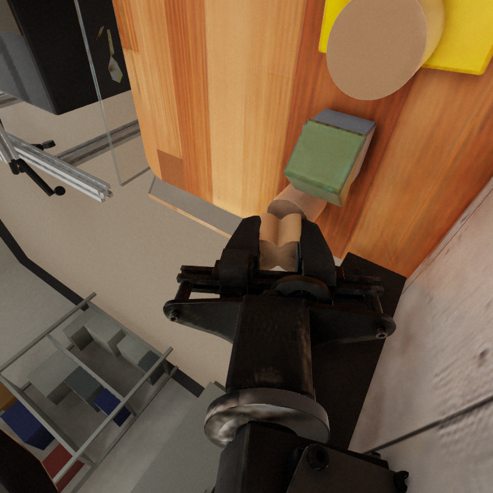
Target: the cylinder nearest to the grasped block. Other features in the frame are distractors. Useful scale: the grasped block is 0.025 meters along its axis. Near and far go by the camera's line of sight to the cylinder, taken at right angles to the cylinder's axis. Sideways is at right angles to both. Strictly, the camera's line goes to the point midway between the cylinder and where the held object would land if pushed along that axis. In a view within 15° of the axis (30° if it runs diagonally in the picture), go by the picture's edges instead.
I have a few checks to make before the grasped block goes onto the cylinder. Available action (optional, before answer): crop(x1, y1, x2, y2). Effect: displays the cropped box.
crop(230, 160, 340, 270)
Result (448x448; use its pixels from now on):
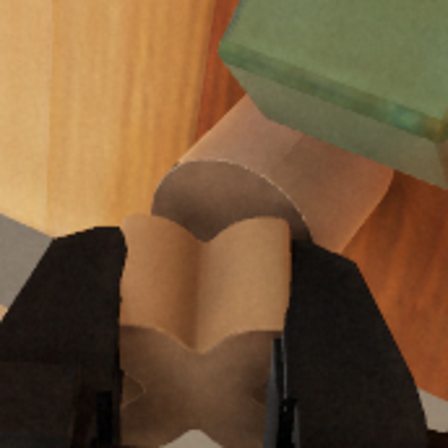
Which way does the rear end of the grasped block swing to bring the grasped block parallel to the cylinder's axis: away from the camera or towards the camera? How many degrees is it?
Away, 14 deg
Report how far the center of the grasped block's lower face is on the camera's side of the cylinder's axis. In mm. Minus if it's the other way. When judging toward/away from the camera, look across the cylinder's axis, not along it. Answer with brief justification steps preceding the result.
Leading end at (203, 280), cylinder at (230, 241)
Gap along the axis ≈ 7.7 mm
Pushed straight on, it lands at (226, 253)
Its miss has a component of 11.6 px away from the camera
Scale that way ≈ 4.65 px/mm
Offset = 11.6 / 4.65 = 2.5 mm
=> -2.5
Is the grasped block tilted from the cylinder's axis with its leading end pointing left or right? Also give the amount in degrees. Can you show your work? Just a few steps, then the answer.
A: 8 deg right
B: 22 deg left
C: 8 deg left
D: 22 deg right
Leading end at (203, 280)
20 mm back along its center line: (198, 368)
If it were straight, that would be at (136, 357)
The difference has a component of 53.4 px right
At about 7.09 px/mm, that's 53.4 / 7.09 = 7.5 mm
Its rear end leans asin(7.5 / 20) = 22° that way, so its leading end points left
=> B
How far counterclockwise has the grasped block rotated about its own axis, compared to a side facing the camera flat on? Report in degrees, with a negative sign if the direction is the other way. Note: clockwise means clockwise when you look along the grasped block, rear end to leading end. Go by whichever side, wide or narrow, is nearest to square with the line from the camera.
2
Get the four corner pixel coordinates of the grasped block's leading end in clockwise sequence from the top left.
(120, 211), (290, 215), (280, 344), (124, 338)
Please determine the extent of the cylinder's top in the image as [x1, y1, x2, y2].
[149, 159, 317, 317]
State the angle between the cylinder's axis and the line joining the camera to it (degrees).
44 deg
